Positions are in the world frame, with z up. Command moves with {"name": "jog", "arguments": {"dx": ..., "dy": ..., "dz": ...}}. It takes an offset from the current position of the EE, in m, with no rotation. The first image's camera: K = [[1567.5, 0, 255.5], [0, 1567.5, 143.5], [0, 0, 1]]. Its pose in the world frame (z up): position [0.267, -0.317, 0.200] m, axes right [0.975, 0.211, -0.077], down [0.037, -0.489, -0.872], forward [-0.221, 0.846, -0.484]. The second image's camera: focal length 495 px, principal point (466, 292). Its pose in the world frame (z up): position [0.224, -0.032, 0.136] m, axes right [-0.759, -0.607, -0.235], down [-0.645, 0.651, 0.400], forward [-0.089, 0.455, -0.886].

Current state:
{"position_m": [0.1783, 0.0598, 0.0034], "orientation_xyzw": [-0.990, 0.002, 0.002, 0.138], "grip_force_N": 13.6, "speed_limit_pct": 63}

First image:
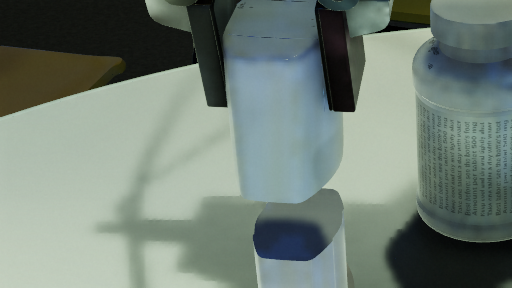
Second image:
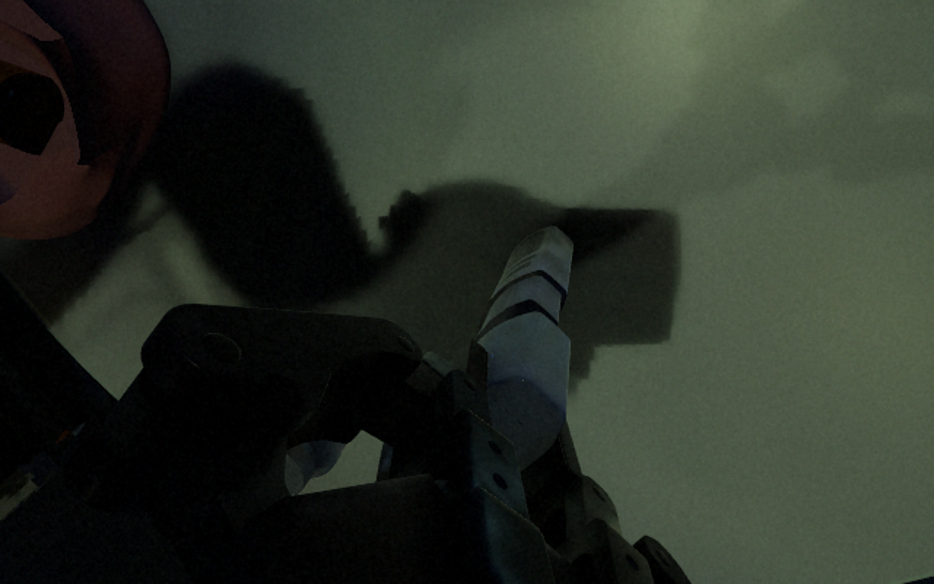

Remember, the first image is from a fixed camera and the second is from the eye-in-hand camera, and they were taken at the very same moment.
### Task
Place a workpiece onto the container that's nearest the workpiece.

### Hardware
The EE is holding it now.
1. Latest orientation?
[-0.990, 0.002, 0.002, 0.138]
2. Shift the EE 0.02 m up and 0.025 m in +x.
{"name": "jog", "arguments": {"dx": 0.0250, "dy": 0.0000, "dz": 0.0200}}
